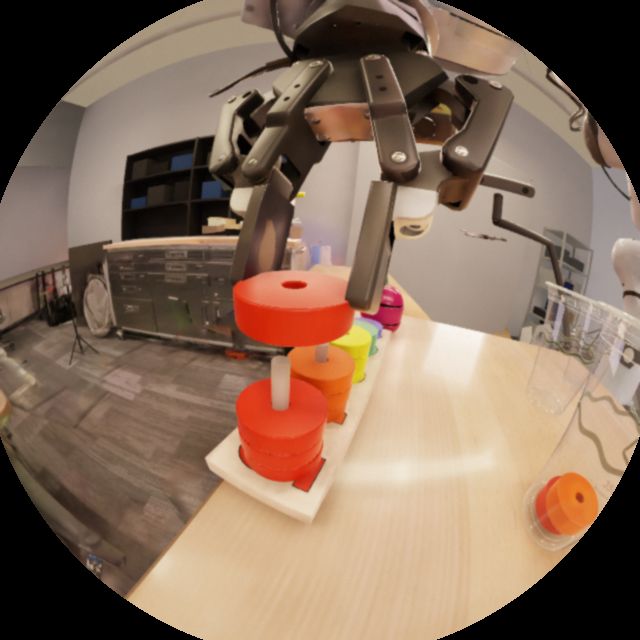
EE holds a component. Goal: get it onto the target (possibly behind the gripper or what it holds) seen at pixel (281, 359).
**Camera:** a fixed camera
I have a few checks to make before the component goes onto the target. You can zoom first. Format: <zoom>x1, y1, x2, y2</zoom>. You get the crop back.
<zoom>230, 250, 390, 410</zoom>
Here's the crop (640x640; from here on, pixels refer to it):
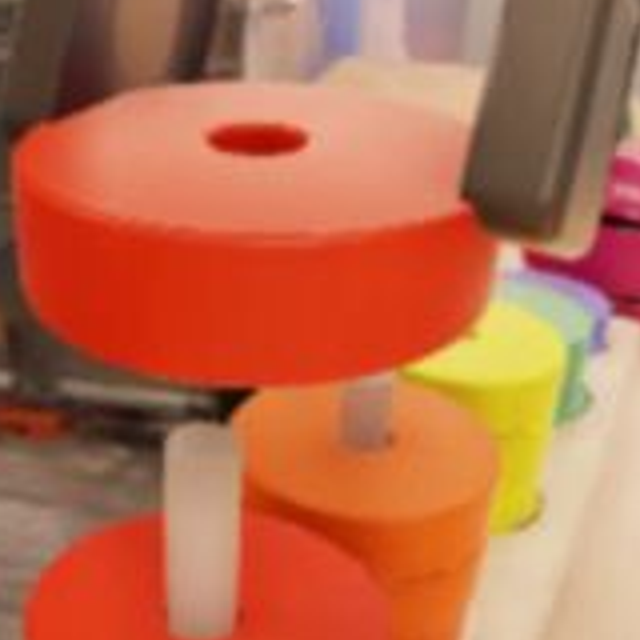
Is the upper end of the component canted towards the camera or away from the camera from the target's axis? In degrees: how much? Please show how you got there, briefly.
If it were straight, the component would be seen about 69° from end-on
It's seen about 65° from end-on
Its upper end leans 69 - 65 = 4° towards the camera, so its leading end points away from the camera
Answer: towards, 4°
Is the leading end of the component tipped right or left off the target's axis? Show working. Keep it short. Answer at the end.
Leading end at [258, 264]
10 mm back along its center line: [261, 142]
If it were straight, that would be at [267, 140]
The difference has a component of 5.6 px left
At about 13.4 px/mm, that's 5.6 / 13.4 = 0.4 mm
Its upper end leans asin(0.4 / 10) = 2° that way, so its leading end points right
Answer: right
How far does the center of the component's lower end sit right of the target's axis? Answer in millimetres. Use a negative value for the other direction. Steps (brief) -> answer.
Leading end at [258, 264], target at [204, 439]
Gap along the axis ≈ 17.1 mm
Pushed straight on, it lands at [247, 450]
Its miss has a component of 44.2 px right
Scale that way ≈ 11.54 px/mm
Offset = 44.2 / 11.54 = 3.8 mm
Answer: 3.8
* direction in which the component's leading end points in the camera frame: [-0.06, 0.90, 0.43]
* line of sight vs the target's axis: 58°
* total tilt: 5°
